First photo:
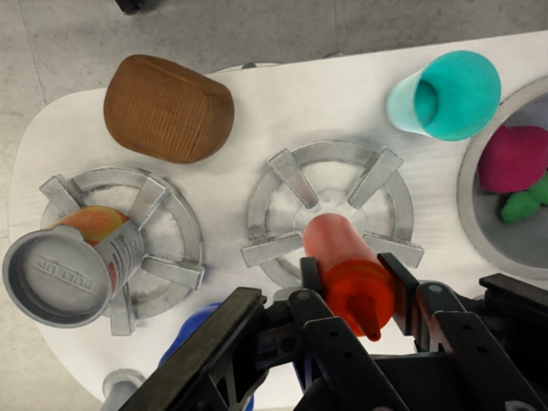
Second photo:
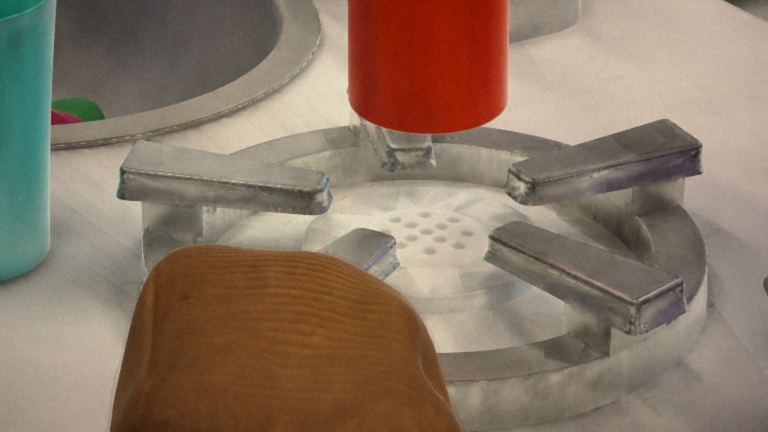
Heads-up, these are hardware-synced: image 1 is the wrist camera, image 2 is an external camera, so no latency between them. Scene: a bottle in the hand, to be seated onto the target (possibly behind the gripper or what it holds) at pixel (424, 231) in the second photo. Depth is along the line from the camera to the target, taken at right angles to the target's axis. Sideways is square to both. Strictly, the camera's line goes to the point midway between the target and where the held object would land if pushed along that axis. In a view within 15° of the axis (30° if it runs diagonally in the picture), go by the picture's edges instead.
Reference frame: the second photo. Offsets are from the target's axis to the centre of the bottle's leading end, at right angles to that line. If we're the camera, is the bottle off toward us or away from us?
toward us

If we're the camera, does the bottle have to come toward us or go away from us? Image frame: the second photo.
away from us
